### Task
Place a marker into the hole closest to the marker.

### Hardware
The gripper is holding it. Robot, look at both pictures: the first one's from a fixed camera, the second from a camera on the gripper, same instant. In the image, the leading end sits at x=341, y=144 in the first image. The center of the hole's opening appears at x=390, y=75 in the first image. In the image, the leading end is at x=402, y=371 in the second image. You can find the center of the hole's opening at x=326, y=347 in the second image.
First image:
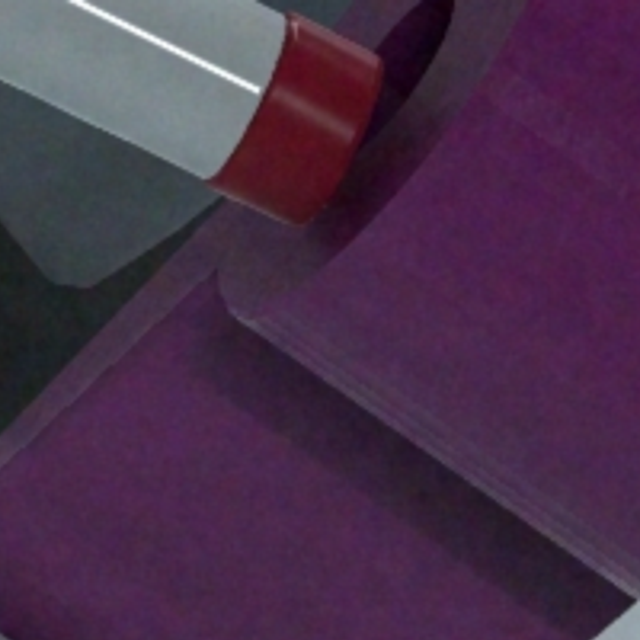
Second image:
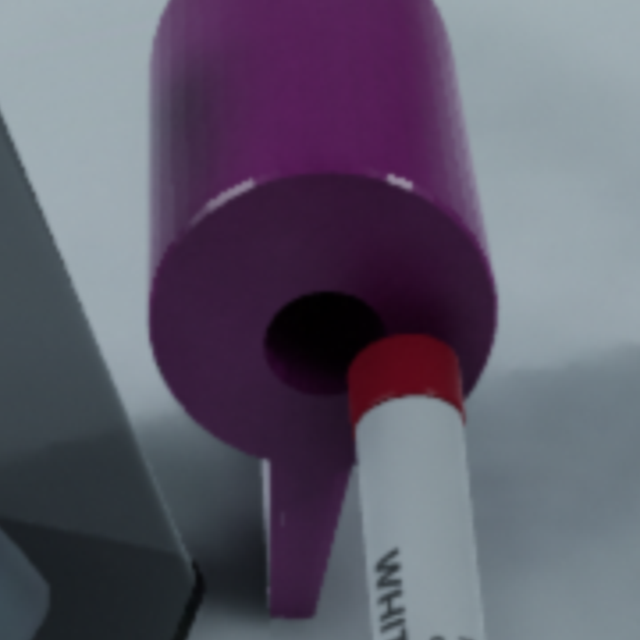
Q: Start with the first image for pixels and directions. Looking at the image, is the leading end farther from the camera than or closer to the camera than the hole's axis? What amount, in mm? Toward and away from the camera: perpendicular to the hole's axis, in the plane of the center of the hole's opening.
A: closer, 6.9 mm
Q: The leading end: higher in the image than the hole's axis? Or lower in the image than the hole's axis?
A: lower
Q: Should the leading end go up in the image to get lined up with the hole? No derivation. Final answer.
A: yes
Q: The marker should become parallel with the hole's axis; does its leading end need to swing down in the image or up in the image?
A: down
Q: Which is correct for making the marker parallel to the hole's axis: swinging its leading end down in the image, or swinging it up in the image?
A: down
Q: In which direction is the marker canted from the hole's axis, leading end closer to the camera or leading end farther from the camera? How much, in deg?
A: closer, 5°
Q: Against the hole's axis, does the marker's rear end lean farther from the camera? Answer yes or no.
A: yes
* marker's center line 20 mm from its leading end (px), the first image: x=79, y=16
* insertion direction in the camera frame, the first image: [0.78, 0.53, 0.33]
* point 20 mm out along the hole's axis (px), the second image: x=338, y=490
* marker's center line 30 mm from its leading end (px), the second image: x=426, y=616
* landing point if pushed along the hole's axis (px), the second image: x=401, y=358
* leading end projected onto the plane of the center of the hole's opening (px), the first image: x=363, y=159
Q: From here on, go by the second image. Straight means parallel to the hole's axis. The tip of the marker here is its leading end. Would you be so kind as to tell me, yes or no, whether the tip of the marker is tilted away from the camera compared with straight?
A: No
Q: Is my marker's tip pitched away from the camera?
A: No.
